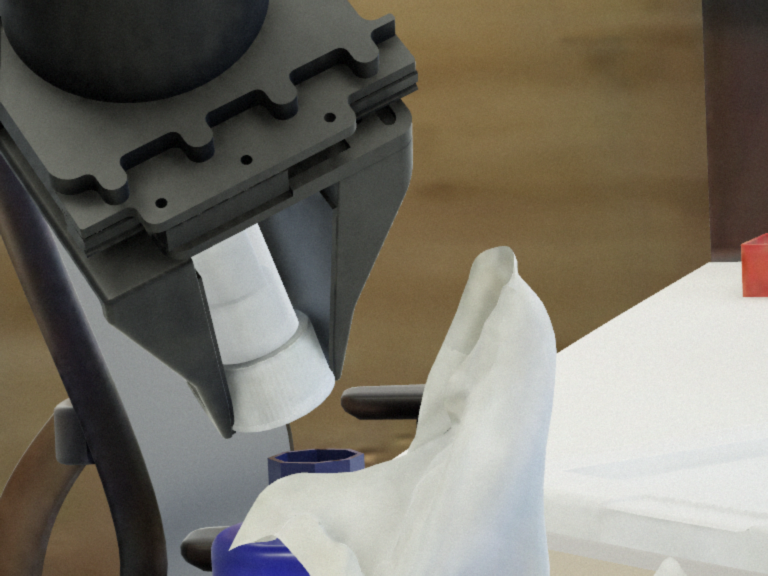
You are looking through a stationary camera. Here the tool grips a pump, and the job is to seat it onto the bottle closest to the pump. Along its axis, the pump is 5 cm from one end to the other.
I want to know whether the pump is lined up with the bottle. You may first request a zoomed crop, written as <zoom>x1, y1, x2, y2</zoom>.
<zoom>50, 176, 450, 576</zoom>
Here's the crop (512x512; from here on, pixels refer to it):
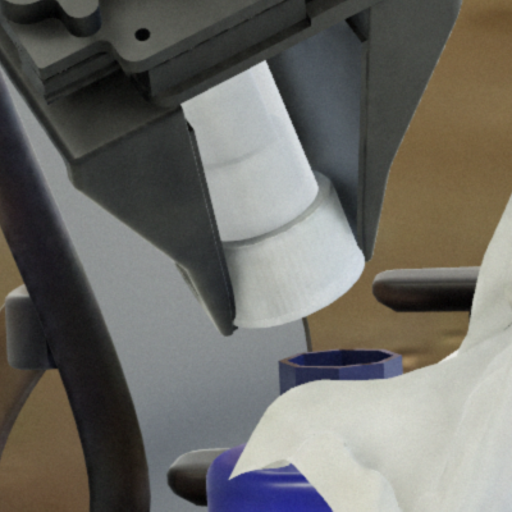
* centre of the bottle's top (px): (340, 358)
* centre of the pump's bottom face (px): (293, 285)
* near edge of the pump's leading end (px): (302, 318)
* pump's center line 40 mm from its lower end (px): (214, 97)
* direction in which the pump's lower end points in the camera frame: [0.33, 0.85, 0.41]
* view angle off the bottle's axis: 81°
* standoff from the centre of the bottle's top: 12.7 mm
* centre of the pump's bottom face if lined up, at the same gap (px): (336, 288)
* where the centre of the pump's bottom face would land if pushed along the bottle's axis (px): (296, 355)
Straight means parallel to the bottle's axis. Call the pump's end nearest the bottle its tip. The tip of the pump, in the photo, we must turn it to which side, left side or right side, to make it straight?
left
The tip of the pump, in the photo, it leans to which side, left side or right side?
right
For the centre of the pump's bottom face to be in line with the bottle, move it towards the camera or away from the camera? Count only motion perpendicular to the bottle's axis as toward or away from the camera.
towards
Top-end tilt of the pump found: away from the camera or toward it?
The top end is tilted 19° toward the camera.
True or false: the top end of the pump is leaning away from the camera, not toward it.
False
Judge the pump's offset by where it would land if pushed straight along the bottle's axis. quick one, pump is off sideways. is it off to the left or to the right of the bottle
to the left
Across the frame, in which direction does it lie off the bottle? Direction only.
left
